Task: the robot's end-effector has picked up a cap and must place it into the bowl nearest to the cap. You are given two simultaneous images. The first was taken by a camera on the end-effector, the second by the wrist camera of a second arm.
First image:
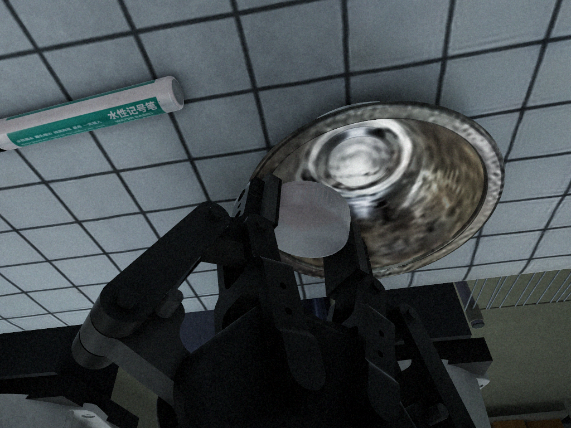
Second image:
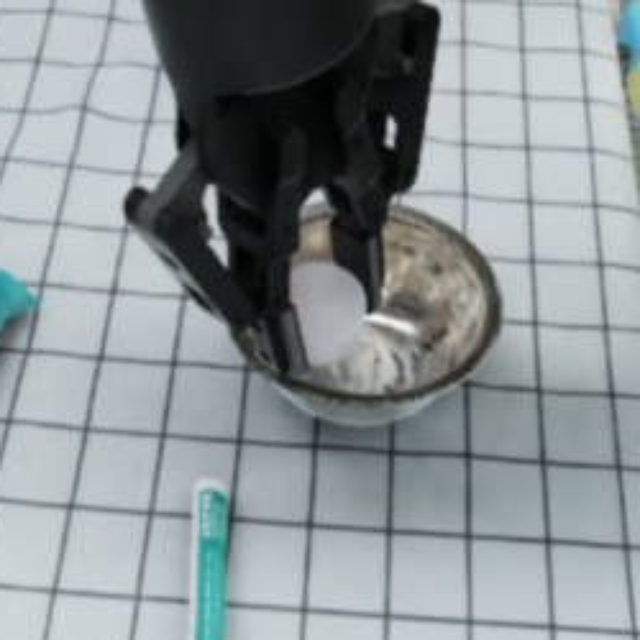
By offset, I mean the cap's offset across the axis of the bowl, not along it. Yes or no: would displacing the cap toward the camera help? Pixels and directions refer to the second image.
No
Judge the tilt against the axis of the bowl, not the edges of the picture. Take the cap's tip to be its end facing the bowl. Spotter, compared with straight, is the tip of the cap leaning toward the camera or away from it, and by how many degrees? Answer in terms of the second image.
Away from the camera, 12°
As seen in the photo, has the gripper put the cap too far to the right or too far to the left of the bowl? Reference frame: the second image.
It has put it too far to the left.
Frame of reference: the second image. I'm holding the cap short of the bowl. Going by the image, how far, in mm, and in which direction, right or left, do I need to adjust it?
20 mm, right
